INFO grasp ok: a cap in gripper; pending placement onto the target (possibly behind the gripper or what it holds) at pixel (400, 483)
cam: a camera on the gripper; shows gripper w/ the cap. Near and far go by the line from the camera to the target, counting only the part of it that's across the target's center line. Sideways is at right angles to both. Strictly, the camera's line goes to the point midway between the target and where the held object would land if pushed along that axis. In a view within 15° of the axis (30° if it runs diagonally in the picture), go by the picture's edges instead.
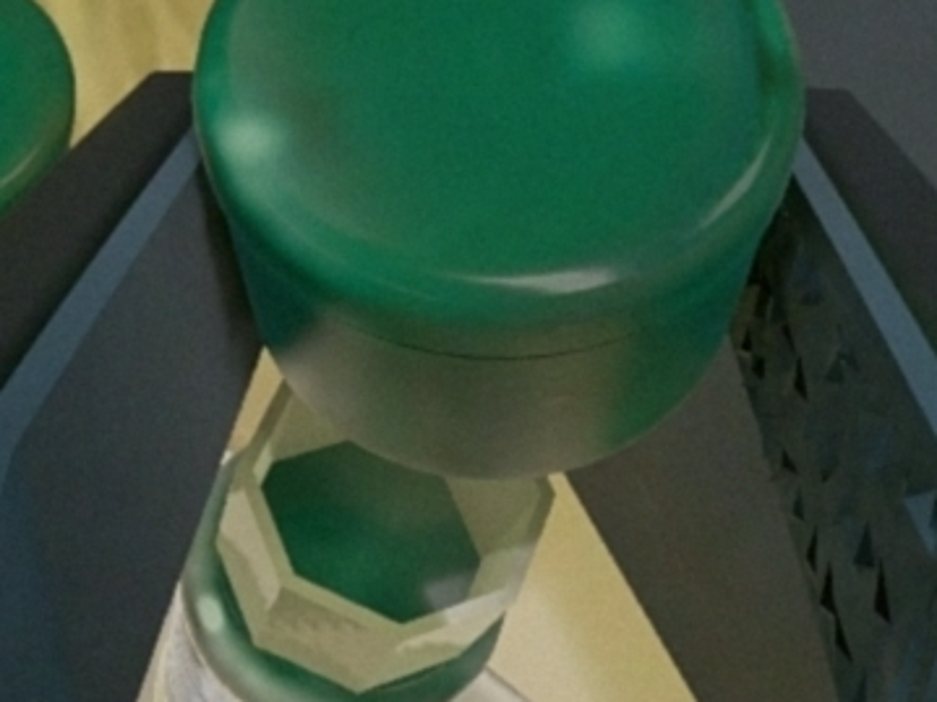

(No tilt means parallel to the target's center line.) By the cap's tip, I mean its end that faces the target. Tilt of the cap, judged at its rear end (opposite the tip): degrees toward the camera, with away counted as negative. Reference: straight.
7°

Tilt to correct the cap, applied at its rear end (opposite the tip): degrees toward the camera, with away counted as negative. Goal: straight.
-7°

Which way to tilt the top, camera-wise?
Away from the camera.

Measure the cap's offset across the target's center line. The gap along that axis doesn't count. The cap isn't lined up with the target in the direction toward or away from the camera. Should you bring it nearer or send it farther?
Nearer

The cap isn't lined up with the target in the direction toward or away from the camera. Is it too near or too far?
Too far

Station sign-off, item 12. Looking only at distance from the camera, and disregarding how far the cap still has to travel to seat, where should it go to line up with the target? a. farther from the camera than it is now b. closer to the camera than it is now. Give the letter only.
b

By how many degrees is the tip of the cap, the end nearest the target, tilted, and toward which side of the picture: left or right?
13° to the right

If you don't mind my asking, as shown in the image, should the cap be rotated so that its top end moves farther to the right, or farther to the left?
Its top end should move 13° farther to the right.
